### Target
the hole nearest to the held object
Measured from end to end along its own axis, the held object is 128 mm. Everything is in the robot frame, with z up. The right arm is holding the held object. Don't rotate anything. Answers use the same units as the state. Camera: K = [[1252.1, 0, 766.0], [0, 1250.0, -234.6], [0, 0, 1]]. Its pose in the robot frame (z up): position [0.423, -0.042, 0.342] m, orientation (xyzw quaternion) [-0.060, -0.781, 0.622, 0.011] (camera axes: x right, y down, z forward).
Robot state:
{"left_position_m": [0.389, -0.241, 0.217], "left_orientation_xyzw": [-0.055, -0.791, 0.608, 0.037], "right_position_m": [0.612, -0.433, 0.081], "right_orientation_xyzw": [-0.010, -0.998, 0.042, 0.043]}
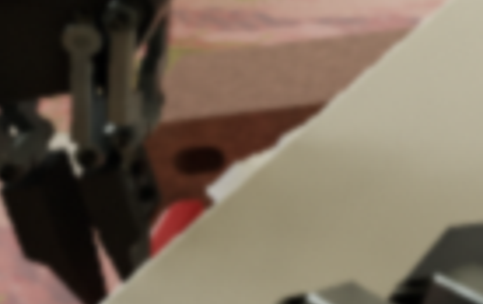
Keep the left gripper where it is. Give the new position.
[0.389, -0.241, 0.217]
